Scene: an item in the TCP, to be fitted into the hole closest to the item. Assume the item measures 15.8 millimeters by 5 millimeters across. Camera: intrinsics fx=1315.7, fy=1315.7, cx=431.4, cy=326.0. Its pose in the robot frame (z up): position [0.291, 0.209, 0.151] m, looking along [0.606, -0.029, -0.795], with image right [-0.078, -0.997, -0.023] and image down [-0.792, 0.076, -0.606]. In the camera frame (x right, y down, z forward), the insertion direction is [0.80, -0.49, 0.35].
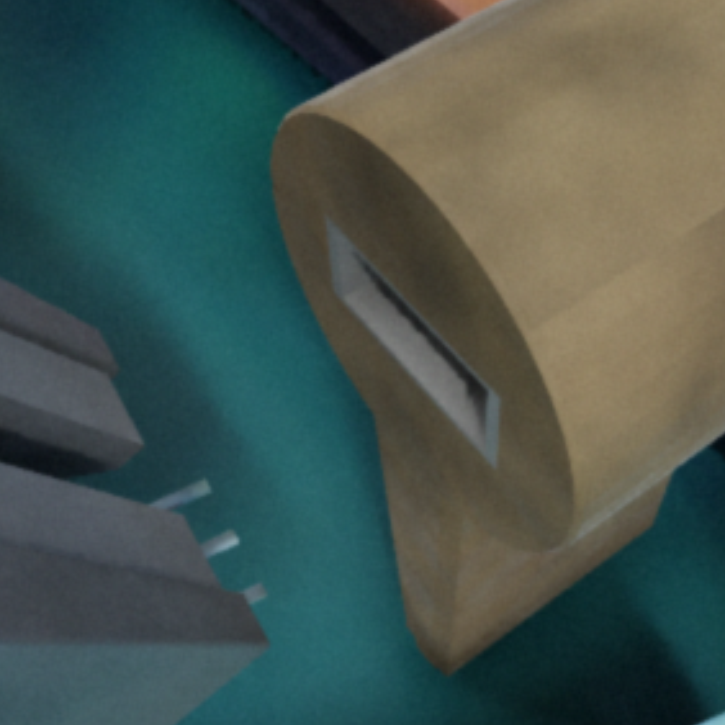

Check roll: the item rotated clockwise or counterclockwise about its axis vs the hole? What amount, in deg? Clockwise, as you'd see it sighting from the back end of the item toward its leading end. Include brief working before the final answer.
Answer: Across its leading end, its midline runs from (206, 480) to (267, 594)
Matched to the hole, that would run from (206, 483) to (266, 591)
So it's rolled about 4° clockwise
=> clockwise, 4°
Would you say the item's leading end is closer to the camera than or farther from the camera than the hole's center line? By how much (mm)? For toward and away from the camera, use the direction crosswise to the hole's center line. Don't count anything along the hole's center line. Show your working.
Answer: Leading end at (235, 536), hole at (409, 340)
Gap along the axis ≈ 18.4 mm
Pushed straight in, it lands at (410, 423)
Its miss has a component of 43.4 px farther from the camera
Scale that way ≈ 3.72 px/mm
Offset = 43.4 / 3.72 = 11.7 mm
=> farther, 11.7 mm
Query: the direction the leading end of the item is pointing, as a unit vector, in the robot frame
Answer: [0.44, -0.90, -0.06]
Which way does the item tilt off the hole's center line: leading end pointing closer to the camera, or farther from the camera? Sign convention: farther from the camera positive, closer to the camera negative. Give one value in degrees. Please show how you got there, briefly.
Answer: If it were straight, the item would be seen about 81° from end-on
It's seen about 82° from end-on
Its back end leans 82 - 81 = 1° farther from the camera, so its leading end points closer to the camera
=> -1
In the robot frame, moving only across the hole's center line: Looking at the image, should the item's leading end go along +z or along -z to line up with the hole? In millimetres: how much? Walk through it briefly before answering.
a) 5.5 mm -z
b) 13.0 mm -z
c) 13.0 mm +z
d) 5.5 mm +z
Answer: Move down in the image ≈ -6.0 mm, along [-0.73, -0.47, -0.50]
Move farther from the camera ≈ -11.6 mm, along [0.42, 0.27, -0.86]
z: -6.0 × -0.5 + -11.6 × -0.86 = 13.0 mm
=> c
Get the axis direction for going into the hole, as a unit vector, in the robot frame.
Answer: [0.54, -0.84, 0.00]
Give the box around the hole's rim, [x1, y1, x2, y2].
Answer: [335, 230, 487, 453]
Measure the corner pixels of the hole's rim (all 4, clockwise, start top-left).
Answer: (335, 230), (487, 390), (485, 453), (342, 298)
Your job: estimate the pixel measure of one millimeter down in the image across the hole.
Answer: 12.3
